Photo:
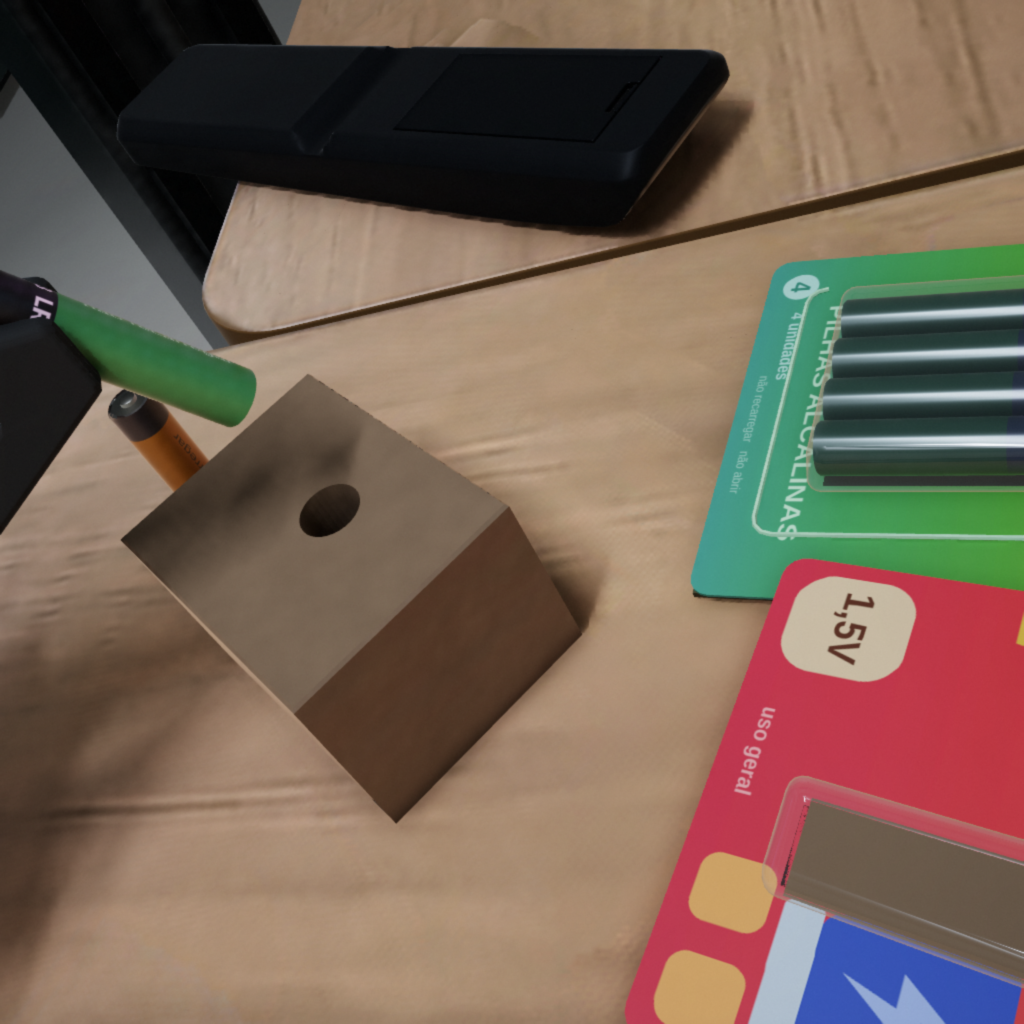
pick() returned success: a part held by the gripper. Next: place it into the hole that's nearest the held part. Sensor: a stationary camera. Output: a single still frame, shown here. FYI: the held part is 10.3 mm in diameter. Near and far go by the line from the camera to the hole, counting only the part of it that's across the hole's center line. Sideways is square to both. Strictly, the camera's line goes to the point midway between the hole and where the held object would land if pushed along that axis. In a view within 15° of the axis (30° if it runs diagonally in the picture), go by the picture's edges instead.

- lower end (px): (242, 399)
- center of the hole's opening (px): (329, 510)
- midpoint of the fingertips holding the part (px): (75, 330)
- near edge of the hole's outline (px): (342, 528)
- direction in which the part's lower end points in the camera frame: [0.76, 0.28, 0.59]
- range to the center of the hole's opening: 23.4 cm
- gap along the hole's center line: 25.3 mm
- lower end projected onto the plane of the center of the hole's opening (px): (311, 493)
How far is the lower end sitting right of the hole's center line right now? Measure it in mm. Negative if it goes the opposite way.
-0.8
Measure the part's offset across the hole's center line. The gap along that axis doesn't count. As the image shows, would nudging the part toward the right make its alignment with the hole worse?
No
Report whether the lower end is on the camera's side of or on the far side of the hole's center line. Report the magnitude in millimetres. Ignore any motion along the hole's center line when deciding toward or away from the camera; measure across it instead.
far side, 6.5 mm
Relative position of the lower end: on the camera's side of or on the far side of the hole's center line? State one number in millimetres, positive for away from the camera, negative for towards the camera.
6.5
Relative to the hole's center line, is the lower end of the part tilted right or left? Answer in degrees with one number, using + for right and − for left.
30
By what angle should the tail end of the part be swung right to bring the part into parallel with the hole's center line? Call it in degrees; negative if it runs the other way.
30
